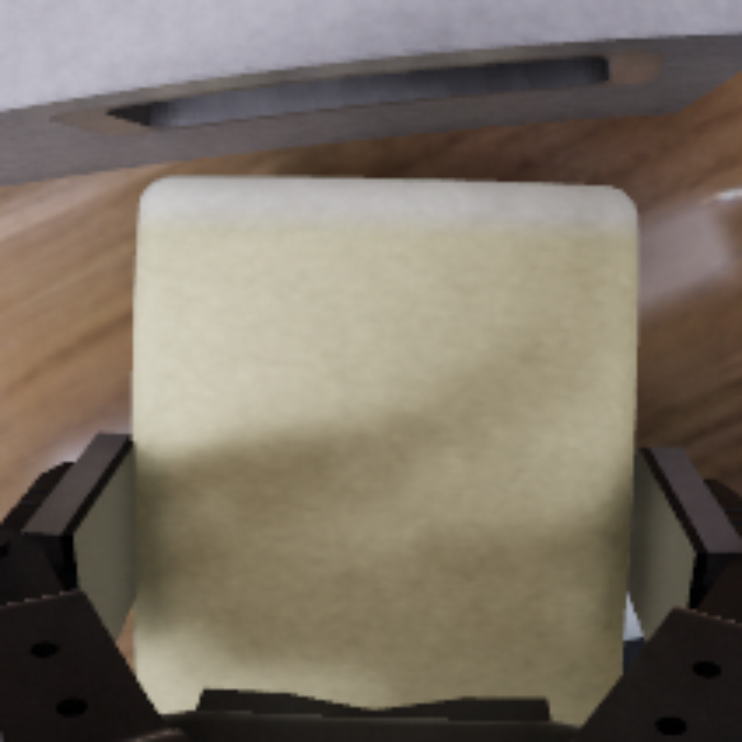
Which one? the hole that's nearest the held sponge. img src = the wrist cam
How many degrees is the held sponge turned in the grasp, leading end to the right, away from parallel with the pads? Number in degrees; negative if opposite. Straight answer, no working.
0.0
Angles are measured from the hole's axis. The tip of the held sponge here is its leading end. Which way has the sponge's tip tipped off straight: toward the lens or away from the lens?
Away from the lens, by 4.2°.
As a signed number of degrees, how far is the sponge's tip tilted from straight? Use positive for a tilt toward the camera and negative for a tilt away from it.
-4.2°
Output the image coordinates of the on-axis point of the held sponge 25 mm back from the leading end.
(394, 352)
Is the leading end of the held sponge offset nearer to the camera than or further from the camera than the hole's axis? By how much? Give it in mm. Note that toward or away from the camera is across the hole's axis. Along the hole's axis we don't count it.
Hard to tell from this view: somewhere between 4 mm nearer and 8 mm further. I'd look again from closer, or from another side.
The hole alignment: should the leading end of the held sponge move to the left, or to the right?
left
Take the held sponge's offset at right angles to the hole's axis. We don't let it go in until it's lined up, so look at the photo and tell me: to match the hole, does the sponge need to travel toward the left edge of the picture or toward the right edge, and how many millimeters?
Toward the left edge, 3 mm
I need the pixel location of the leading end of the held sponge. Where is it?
(398, 184)
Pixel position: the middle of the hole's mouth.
(367, 90)
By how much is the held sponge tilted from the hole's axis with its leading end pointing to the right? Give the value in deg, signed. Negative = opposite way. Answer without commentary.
7.3
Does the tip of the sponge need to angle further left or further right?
Further left
